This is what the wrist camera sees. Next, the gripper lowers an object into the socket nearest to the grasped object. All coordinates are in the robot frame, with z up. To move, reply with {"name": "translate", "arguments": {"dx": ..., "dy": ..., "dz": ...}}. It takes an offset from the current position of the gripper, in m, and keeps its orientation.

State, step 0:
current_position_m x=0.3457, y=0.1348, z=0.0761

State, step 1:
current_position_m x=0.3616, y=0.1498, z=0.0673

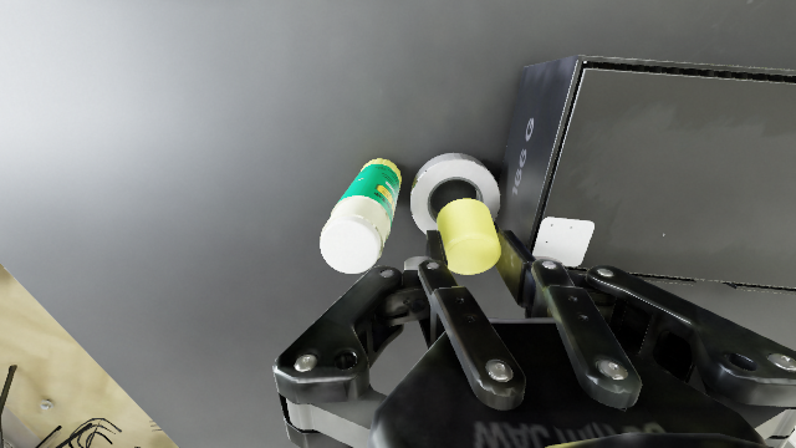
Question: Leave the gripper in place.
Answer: {"name": "translate", "arguments": {"dx": 0.0000, "dy": 0.0000, "dz": 0.0000}}
